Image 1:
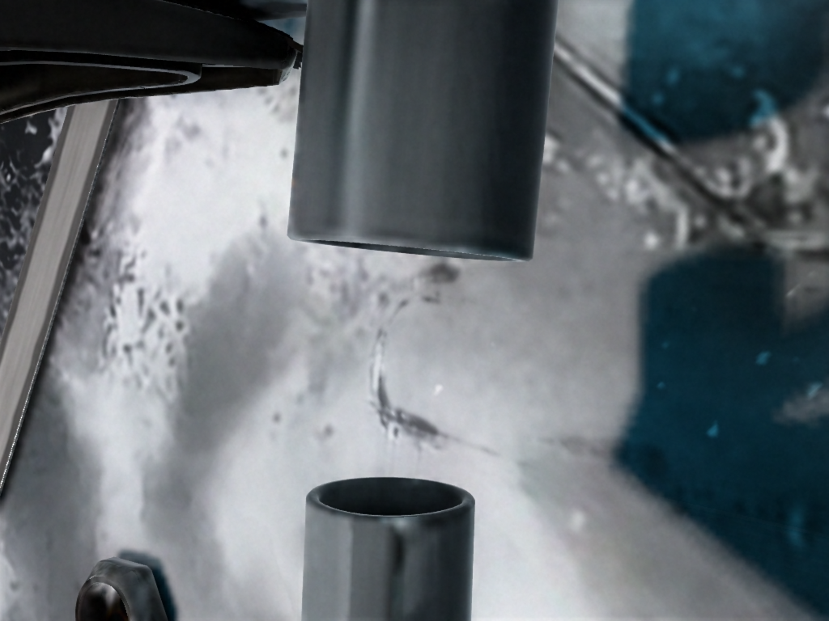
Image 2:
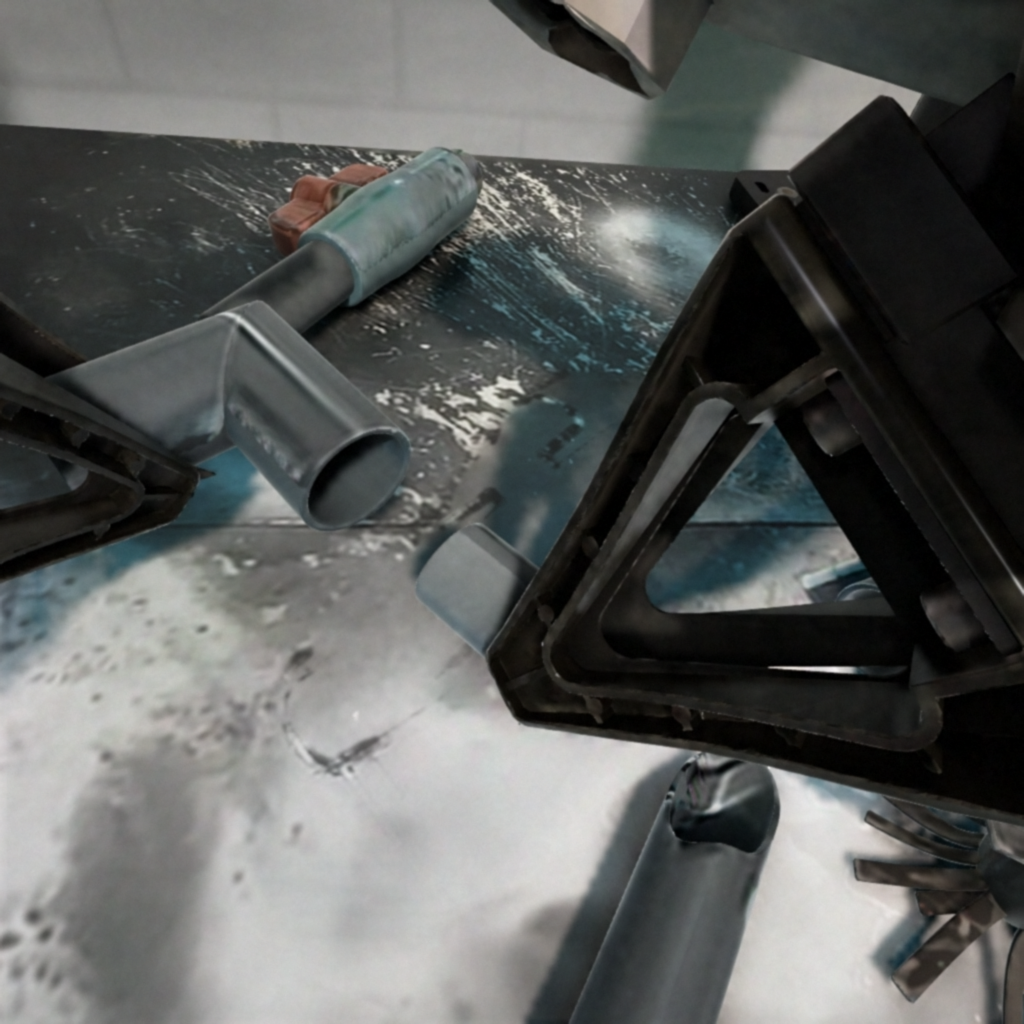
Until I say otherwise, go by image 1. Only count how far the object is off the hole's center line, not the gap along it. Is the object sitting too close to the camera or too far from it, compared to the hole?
Too close
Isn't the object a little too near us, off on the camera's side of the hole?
Yes
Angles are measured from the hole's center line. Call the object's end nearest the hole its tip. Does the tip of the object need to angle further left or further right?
Further right
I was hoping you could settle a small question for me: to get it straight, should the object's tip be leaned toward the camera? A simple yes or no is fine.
Yes
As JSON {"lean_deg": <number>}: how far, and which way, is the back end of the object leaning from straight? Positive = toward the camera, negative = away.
{"lean_deg": 4.1}
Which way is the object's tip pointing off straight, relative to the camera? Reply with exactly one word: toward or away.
away
